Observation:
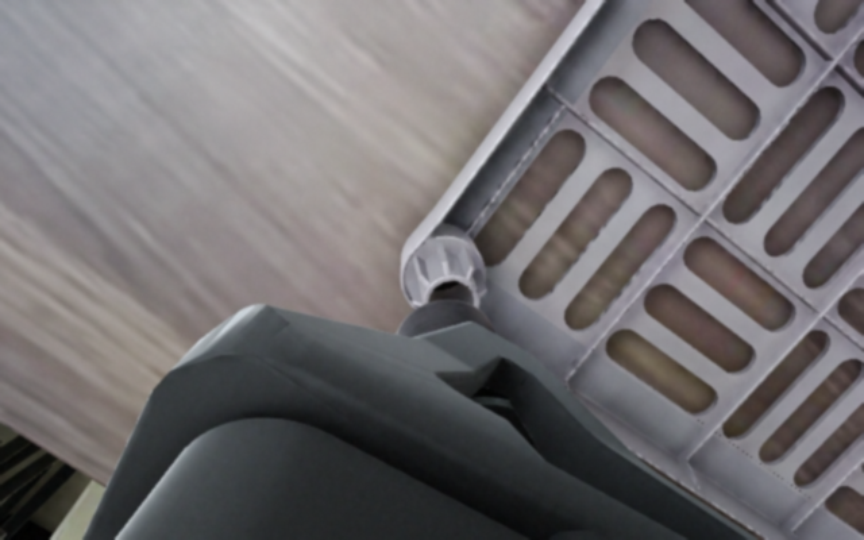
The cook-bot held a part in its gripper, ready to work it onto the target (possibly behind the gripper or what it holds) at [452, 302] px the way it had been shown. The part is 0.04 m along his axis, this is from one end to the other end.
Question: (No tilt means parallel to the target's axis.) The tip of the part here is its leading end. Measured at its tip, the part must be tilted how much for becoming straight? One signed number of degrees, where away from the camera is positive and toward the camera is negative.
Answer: +7°
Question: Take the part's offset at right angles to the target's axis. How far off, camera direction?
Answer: 2.4 mm too far from the camera.
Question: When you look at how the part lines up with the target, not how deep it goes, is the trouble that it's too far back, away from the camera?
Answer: Yes
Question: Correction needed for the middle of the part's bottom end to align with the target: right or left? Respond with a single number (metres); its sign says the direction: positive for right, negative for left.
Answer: 0.0045
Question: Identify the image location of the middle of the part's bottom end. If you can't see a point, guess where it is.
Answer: [444, 341]
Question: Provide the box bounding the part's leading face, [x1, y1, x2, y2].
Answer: [394, 296, 493, 383]
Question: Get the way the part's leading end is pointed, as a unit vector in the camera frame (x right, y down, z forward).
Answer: [-0.11, -0.41, 0.91]
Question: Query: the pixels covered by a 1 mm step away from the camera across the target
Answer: 3.7
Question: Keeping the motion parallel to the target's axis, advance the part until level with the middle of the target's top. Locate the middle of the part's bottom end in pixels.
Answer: [437, 316]
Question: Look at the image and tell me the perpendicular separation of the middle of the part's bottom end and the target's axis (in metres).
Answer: 0.0050
